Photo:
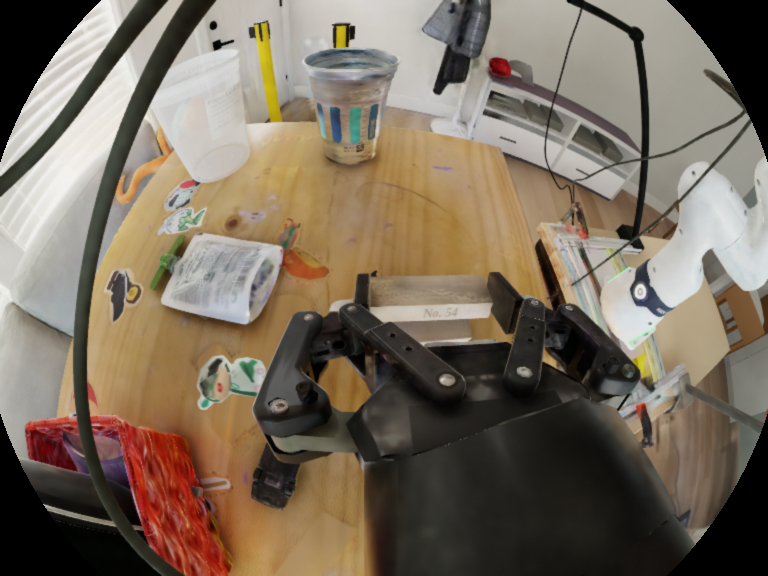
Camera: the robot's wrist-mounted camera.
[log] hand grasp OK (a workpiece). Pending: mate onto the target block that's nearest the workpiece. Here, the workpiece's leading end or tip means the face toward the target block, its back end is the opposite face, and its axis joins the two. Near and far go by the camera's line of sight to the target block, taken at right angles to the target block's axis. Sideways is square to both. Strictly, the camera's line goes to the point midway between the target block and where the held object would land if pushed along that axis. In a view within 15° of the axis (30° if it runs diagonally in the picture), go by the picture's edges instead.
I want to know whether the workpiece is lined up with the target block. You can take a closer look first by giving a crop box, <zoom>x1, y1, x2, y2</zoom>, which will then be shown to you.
<zoom>320, 230, 510, 420</zoom>
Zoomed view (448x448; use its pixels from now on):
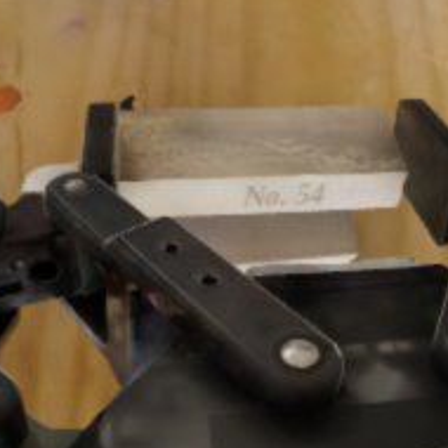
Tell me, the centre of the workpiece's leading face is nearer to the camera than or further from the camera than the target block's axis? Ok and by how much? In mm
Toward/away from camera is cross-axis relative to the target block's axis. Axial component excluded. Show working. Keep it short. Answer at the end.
Leading end at (254, 177), target block at (231, 224)
Gap along the axis ≈ 16.8 mm
Pushed straight on, it lands at (241, 201)
Its miss has a component of 24.9 px further from the camera
Scale that way ≈ 3.15 px/mm
Offset = 24.9 / 3.15 = 7.9 mm
Final answer: 7.9 mm further
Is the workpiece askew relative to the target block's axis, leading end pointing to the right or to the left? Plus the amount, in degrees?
12° right
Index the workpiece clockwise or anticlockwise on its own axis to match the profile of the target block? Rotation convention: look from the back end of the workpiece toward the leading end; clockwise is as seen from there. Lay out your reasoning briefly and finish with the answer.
Across its leading end, its midline runs from (112, 181) to (384, 173)
Matched to the target block, that would run from (112, 188) to (382, 167)
So it's rolled about 4° clockwise
Final answer: anticlockwise
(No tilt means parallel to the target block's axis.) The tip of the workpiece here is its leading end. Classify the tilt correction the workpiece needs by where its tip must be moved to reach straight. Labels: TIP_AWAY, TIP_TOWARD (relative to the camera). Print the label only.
TIP_AWAY
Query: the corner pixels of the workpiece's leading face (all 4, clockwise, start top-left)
(112, 147), (373, 141), (397, 207), (112, 218)
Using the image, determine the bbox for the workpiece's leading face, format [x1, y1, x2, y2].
[112, 141, 397, 218]
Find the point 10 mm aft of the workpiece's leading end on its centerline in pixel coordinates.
(259, 152)
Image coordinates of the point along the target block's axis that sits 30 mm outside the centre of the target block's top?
(255, 182)
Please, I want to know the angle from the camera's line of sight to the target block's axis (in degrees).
23
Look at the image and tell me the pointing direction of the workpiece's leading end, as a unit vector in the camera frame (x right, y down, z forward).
[-0.02, 0.70, 0.71]
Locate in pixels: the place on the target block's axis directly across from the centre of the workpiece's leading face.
(244, 202)
